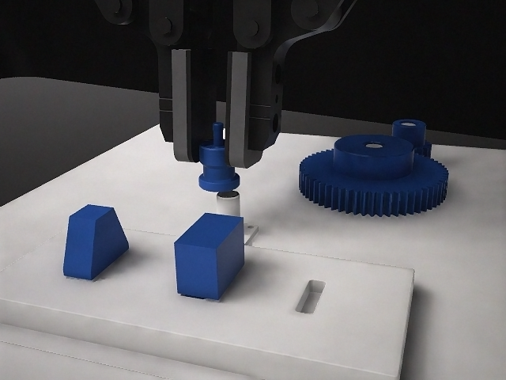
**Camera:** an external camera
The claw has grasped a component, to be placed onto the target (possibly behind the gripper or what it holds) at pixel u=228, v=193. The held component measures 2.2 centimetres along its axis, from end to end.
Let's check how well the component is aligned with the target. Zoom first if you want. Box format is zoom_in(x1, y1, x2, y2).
zoom_in(140, 90, 280, 230)
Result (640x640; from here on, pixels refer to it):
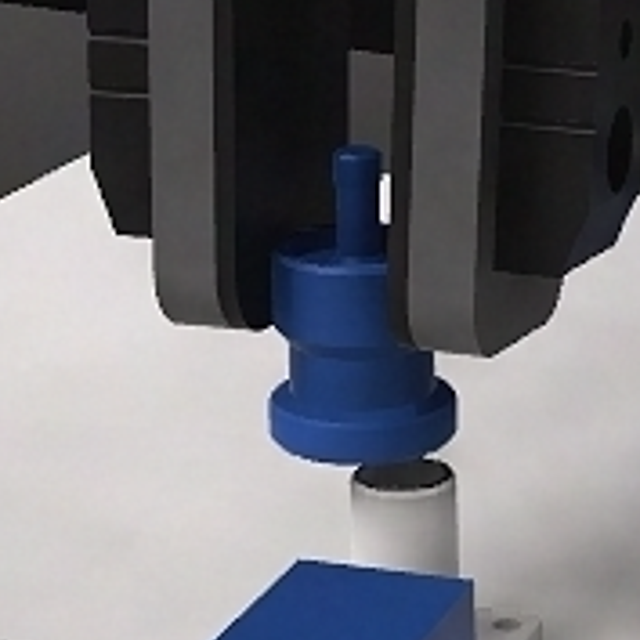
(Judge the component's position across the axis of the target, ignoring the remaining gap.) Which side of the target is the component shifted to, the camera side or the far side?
The far side, 1 mm.
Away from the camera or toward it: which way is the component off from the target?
away
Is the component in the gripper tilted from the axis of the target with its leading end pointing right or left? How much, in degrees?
Left, 1 degree
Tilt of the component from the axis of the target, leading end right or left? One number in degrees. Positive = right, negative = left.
-1
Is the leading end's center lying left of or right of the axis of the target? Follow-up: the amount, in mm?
Left, 3 mm
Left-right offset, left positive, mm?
3 mm
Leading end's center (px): (363, 434)
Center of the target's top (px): (403, 473)
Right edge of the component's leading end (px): (457, 432)
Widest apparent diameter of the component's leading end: 188 px
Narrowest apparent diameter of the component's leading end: 65 px
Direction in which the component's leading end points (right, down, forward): [0.00, 0.94, 0.35]
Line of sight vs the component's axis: 70 degrees
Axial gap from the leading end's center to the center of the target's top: 3 mm
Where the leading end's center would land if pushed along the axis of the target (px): (365, 468)
